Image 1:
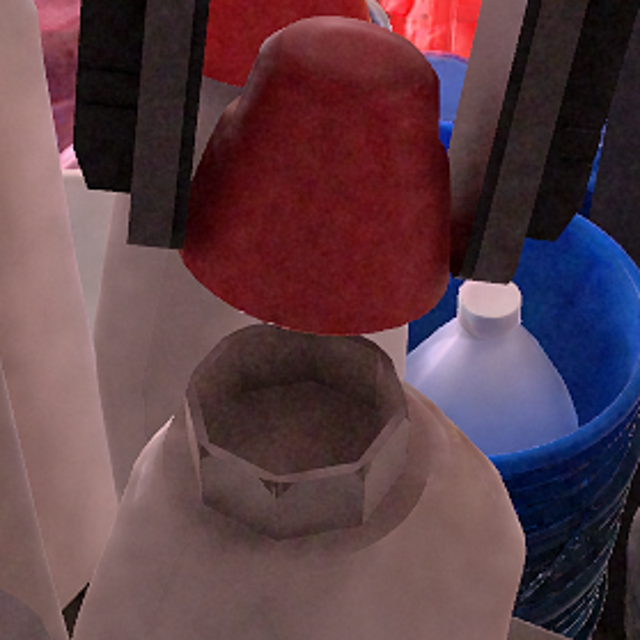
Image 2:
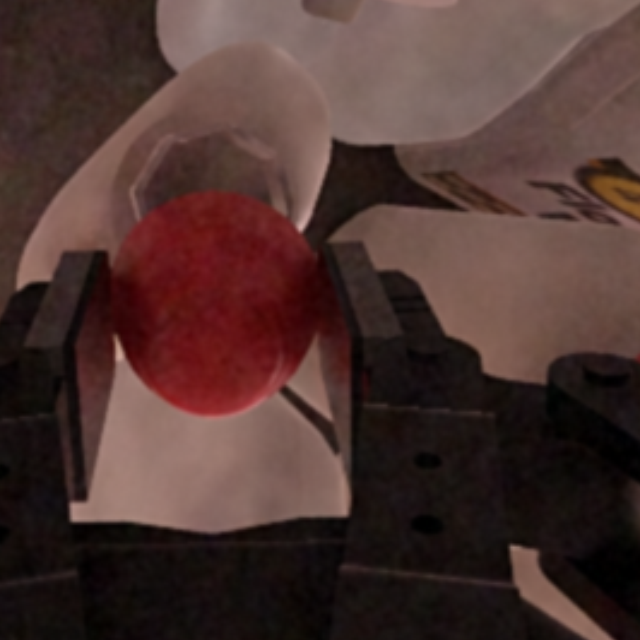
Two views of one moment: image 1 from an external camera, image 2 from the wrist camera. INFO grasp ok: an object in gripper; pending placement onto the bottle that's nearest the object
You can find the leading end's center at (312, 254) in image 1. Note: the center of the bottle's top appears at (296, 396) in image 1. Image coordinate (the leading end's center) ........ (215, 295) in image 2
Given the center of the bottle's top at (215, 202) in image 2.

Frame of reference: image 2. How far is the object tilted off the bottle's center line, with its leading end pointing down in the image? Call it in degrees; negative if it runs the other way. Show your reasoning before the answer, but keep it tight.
Leading end at (215, 295)
20 mm back along its center line: (213, 331)
If it were straight, that would be at (236, 311)
The difference has a component of 19.6 px down in the image
At about 6.97 px/mm, that's 19.6 / 6.97 = 2.8 mm
Its tail end leans asin(2.8 / 20) = 8° that way, so its leading end points up in the image
Final answer: -8

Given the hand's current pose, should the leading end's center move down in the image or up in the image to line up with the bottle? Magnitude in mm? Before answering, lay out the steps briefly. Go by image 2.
Leading end at (215, 295), bottle at (215, 202)
Gap along the axis ≈ 10.2 mm
Pushed straight on, it lands at (205, 288)
Its miss has a component of 86.5 px down in the image
Scale that way ≈ 5.76 px/mm
Offset = 86.5 / 5.76 = 15.0 mm
Final answer: 15.0 mm up

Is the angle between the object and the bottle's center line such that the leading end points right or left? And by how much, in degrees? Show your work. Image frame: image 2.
Leading end at (215, 295)
20 mm back along its center line: (213, 331)
If it were straight, that would be at (236, 311)
The difference has a component of 22.6 px left
At about 6.86 px/mm, that's 22.6 / 6.86 = 3.3 mm
Its tail end leans asin(3.3 / 20) = 9° that way, so its leading end points right
Final answer: 9 degrees right
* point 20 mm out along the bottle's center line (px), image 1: (294, 280)
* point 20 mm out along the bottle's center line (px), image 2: (236, 205)
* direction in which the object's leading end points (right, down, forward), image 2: [0.04, -0.12, 0.99]
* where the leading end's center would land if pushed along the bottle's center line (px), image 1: (312, 311)

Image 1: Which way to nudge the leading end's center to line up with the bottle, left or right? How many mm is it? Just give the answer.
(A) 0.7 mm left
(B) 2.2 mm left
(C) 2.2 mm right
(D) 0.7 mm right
B

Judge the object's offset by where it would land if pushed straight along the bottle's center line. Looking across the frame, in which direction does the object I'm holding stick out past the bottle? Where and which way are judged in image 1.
To the right.

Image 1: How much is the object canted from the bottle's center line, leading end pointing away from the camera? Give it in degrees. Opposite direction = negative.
-8

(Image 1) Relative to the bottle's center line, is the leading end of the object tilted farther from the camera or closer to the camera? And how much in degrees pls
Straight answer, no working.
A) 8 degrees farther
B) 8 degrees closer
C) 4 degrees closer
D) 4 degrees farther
B
